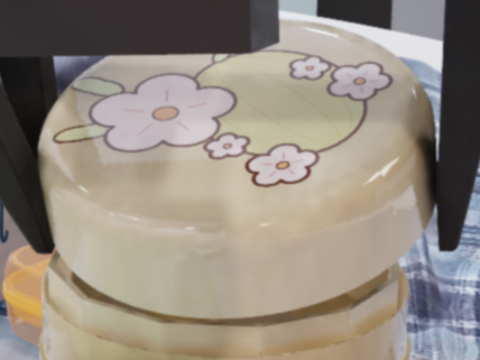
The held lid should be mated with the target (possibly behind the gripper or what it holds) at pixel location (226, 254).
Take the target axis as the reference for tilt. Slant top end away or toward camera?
away
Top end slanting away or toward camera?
toward
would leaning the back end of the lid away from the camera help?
yes
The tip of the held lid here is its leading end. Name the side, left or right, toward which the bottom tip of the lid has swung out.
right
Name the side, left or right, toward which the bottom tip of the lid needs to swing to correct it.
left
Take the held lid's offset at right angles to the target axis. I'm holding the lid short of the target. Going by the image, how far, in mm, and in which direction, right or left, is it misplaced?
3.0 mm, right
